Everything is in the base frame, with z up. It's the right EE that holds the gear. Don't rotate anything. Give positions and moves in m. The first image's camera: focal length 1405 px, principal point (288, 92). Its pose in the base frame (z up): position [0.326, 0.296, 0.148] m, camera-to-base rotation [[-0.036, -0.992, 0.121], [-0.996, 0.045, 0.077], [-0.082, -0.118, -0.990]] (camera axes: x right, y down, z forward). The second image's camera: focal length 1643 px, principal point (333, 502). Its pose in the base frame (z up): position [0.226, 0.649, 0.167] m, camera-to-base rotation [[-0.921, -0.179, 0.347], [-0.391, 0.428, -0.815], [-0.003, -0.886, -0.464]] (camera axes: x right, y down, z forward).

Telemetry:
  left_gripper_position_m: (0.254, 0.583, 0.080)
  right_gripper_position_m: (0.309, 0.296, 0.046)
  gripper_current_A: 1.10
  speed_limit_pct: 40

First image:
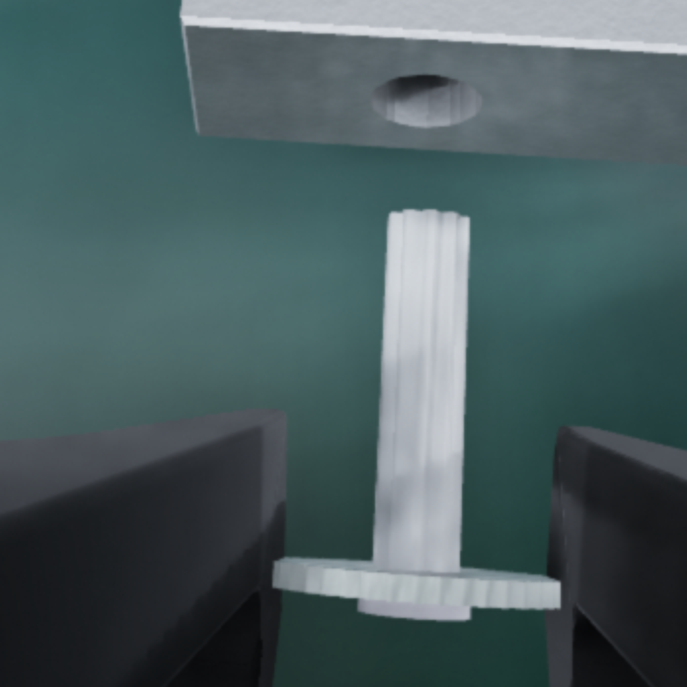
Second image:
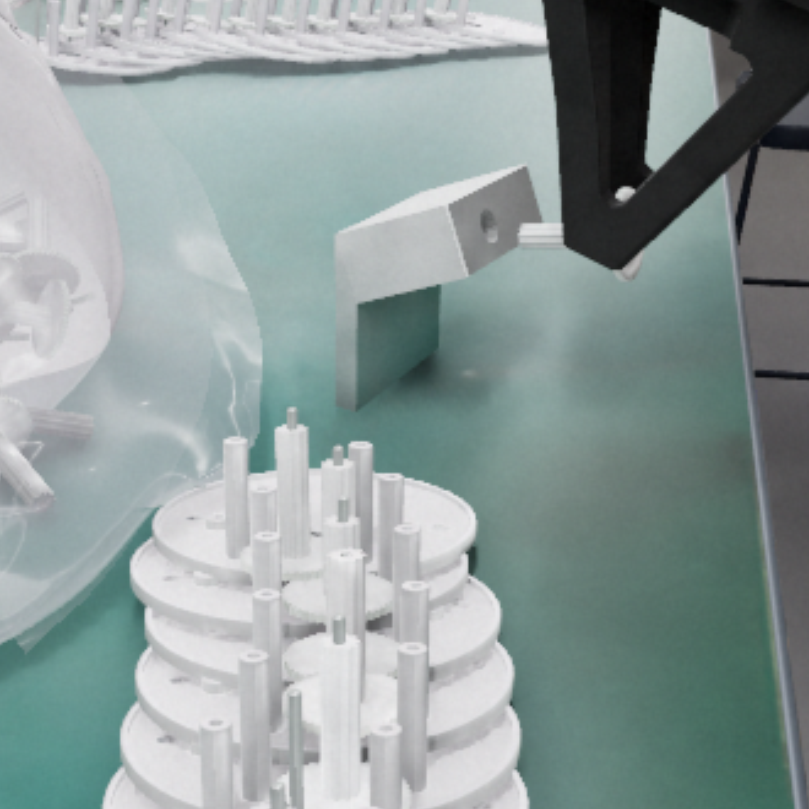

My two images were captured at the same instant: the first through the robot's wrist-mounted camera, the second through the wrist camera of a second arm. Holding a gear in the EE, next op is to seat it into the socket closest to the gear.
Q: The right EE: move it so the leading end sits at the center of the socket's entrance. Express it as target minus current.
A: (0.008, 0.000, 0.002)

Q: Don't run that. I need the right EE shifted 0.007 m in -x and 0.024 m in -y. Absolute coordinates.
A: (0.302, 0.272, 0.046)
